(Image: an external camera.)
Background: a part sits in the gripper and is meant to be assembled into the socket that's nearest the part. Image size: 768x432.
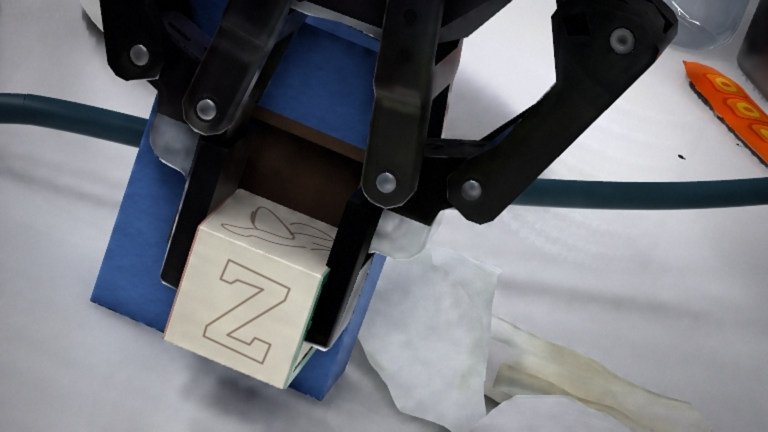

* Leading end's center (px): [278, 266]
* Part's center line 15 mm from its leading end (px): [260, 287]
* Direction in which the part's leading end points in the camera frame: [0.24, -0.30, 0.92]
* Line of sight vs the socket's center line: 23°
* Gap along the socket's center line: 7.2 mm
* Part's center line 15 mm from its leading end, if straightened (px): [260, 285]
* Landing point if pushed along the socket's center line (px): [287, 257]
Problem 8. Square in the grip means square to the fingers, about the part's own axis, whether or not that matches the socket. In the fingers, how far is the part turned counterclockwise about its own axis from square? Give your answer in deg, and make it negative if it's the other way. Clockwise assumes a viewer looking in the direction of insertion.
0
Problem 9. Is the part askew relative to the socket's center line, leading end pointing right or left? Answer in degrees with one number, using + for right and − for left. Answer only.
0
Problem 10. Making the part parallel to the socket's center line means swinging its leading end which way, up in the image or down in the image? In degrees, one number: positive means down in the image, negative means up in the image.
1
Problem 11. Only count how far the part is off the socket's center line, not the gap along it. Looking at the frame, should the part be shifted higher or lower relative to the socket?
Higher
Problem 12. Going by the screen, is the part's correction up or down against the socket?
The correction is up on the screen.
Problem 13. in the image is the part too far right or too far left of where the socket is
too far right
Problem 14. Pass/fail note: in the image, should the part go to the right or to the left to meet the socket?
To the left
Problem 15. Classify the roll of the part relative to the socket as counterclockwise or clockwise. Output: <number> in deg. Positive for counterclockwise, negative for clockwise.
1
